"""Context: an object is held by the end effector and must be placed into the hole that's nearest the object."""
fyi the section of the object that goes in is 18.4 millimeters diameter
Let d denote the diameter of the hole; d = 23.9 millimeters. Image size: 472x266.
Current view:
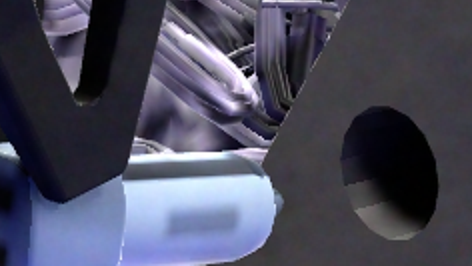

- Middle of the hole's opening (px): (388, 173)
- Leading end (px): (279, 202)
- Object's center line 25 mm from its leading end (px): (166, 210)
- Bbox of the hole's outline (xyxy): [341, 106, 437, 240]
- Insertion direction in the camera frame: [0.72, -0.13, 0.69]
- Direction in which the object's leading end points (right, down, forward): [0.72, 0.01, 0.70]
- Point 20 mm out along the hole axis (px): (306, 194)
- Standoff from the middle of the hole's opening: 26.0 mm
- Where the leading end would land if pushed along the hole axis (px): (386, 173)
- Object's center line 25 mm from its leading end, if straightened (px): (166, 231)
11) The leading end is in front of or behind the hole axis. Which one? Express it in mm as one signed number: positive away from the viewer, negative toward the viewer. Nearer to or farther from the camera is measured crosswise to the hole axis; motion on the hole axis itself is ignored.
0.5
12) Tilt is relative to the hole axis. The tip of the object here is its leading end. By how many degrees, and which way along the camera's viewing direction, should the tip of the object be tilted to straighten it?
2.4° toward the camera
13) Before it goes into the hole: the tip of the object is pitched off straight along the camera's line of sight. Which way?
Away from the lens
